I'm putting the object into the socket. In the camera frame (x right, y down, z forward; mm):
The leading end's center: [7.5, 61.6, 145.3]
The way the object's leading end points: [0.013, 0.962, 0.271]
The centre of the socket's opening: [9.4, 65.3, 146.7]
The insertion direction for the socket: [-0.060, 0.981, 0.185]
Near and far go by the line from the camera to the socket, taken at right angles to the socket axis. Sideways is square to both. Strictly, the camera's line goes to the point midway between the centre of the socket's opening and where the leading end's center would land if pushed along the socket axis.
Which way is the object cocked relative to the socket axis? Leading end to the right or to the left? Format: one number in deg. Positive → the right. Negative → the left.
3.6

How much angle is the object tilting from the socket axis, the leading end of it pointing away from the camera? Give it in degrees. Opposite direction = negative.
5.5

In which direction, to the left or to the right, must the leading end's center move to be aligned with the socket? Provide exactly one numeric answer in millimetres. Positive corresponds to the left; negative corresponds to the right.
-2
